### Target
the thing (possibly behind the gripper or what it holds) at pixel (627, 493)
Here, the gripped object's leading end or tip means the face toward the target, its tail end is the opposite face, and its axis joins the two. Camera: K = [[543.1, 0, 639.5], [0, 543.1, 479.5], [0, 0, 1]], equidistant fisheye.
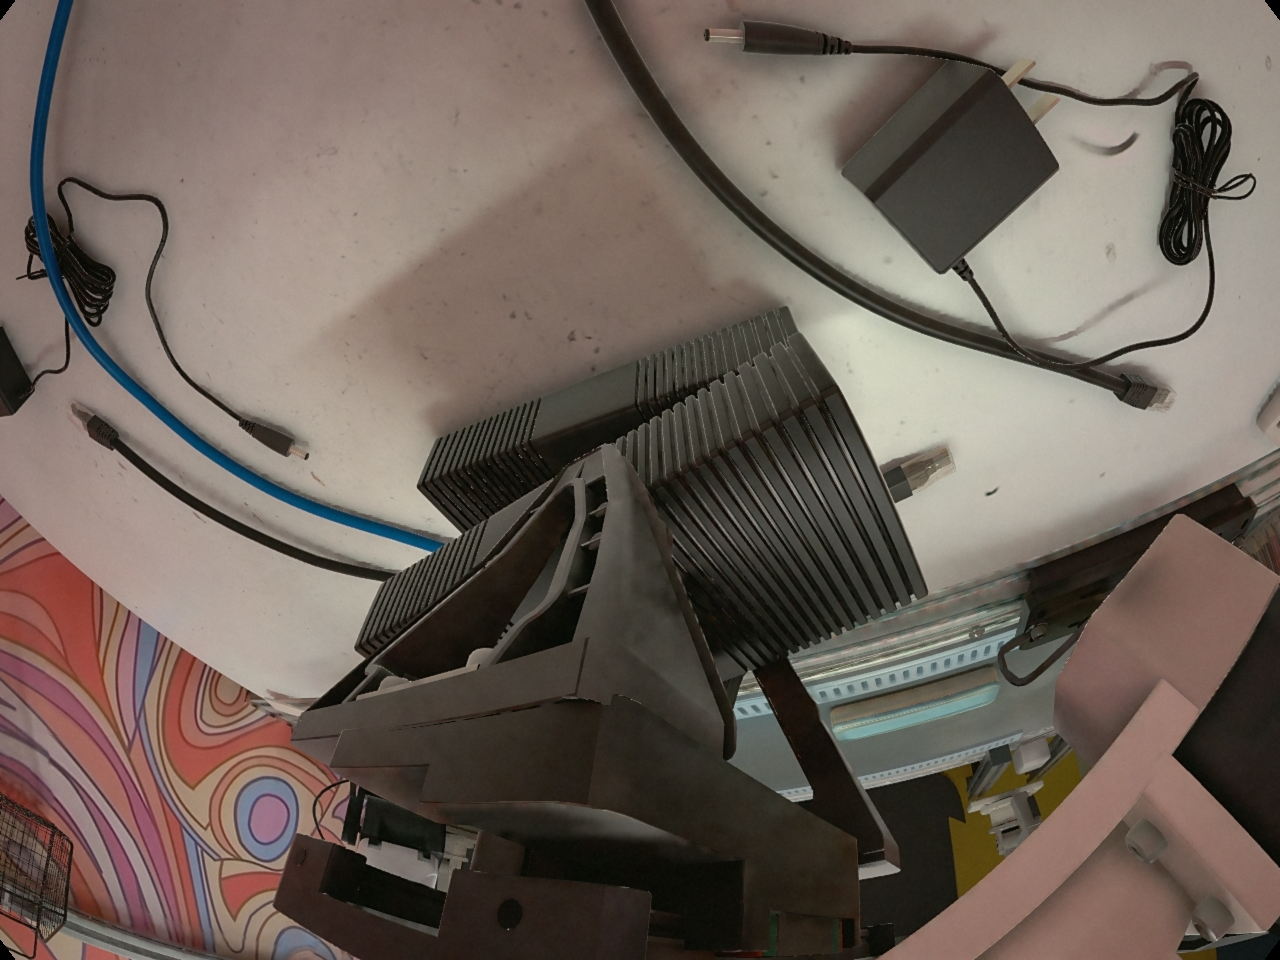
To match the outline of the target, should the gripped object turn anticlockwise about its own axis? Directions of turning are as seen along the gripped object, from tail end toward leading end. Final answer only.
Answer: No
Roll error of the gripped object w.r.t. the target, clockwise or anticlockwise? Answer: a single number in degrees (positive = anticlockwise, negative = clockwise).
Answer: 10
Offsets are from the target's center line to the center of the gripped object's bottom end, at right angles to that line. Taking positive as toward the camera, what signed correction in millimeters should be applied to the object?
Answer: -13.6 mm
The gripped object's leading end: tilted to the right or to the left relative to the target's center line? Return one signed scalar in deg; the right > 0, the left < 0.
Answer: -1
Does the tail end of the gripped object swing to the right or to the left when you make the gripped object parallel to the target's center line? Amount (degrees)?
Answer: 1 deg left
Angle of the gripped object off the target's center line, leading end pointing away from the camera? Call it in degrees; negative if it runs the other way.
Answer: 10
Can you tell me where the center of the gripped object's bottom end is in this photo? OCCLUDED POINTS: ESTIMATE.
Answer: [622, 562]
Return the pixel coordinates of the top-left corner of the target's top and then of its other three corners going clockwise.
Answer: [413, 486], [806, 346], [848, 499], [515, 584]
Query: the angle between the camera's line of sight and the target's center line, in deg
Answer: 47
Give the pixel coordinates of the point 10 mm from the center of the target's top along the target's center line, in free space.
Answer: [626, 515]
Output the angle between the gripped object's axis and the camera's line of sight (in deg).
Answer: 45
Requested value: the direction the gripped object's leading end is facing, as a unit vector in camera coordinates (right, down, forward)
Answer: [0.01, -0.59, 0.81]
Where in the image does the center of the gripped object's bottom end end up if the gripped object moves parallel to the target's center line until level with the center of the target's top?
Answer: [628, 464]
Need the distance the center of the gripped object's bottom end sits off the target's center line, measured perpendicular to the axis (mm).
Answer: 13.6
